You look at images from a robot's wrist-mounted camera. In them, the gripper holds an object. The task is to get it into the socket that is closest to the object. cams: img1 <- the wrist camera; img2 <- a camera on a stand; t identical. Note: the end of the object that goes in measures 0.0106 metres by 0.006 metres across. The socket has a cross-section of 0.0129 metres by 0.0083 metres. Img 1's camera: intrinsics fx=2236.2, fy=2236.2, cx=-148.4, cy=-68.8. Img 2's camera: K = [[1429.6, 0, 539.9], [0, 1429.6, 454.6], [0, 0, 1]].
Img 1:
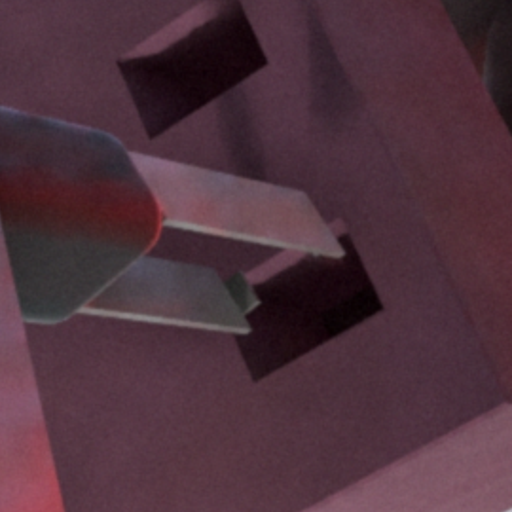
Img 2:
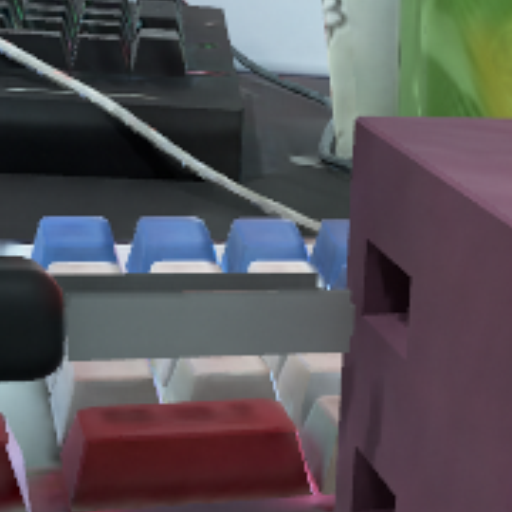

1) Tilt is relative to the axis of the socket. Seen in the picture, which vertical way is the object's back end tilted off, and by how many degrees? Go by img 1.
Down, 1.6°
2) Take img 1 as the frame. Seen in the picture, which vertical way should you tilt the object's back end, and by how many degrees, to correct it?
Up, 1.6°
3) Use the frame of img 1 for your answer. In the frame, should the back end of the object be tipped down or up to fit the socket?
up
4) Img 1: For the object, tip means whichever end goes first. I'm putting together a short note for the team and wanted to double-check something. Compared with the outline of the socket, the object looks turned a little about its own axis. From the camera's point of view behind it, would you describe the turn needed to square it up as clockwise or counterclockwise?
Clockwise
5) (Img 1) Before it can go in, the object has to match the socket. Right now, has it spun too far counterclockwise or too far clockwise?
counterclockwise
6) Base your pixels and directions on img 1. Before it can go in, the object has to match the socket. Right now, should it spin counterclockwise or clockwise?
clockwise
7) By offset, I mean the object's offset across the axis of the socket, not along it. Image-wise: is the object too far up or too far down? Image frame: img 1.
Too far up
